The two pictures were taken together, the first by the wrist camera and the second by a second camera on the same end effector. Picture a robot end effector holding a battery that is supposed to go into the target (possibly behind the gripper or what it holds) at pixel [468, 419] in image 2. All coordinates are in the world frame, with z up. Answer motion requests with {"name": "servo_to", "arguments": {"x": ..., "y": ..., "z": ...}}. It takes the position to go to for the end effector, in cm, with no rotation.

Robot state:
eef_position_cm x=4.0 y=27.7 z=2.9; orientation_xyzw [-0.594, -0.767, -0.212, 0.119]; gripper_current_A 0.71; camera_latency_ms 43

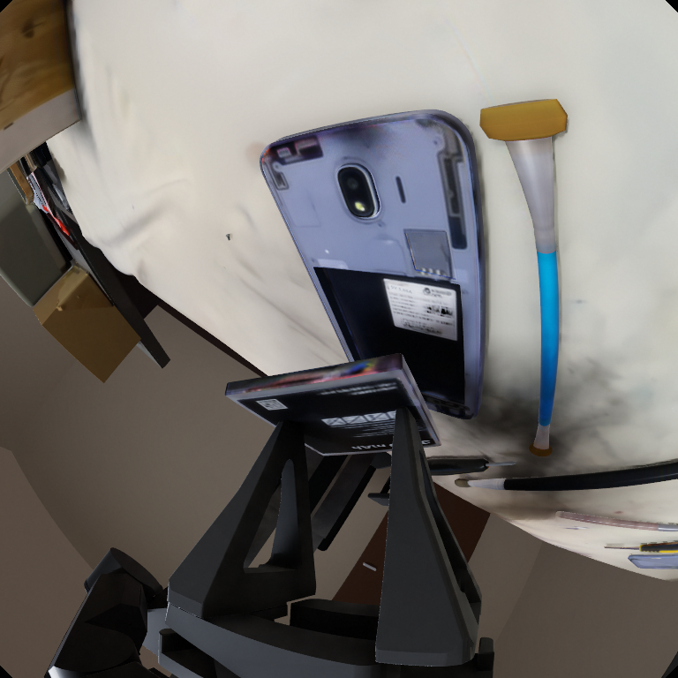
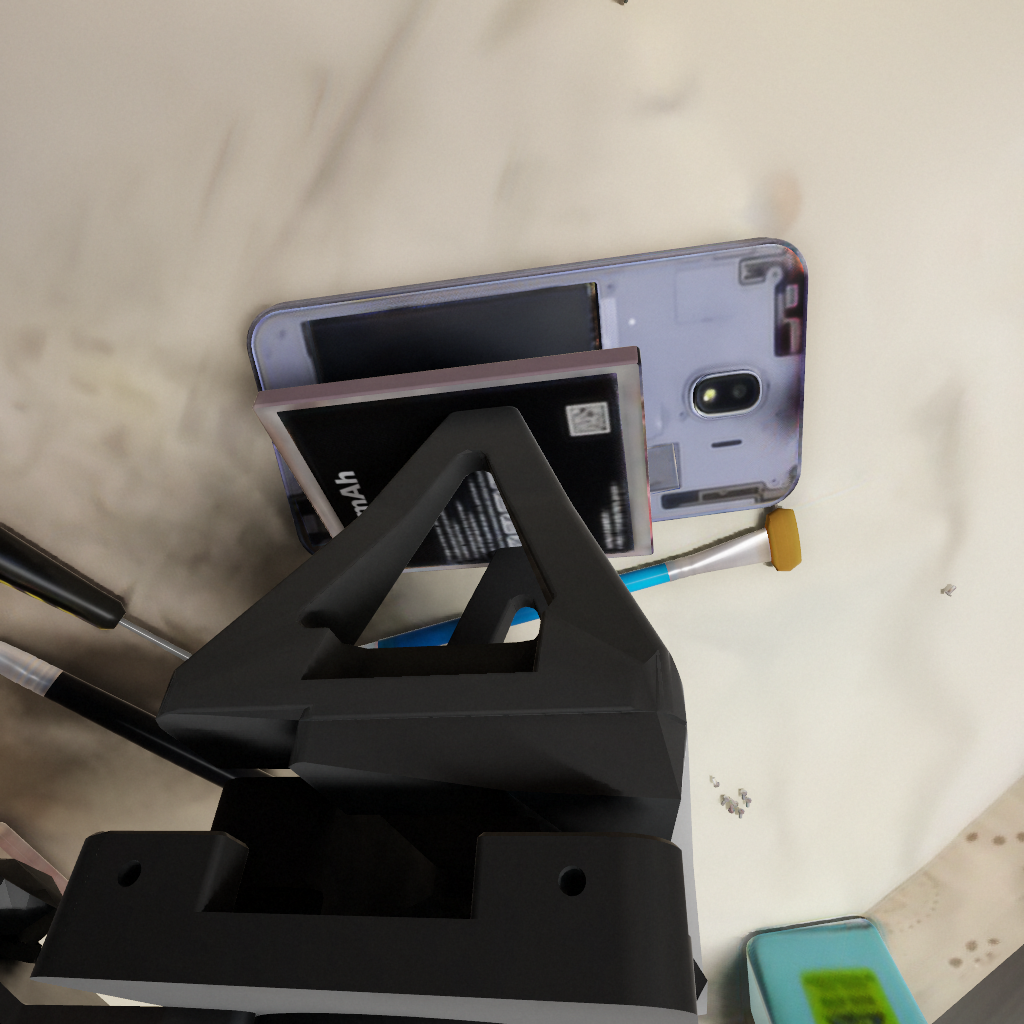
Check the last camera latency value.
43 ms
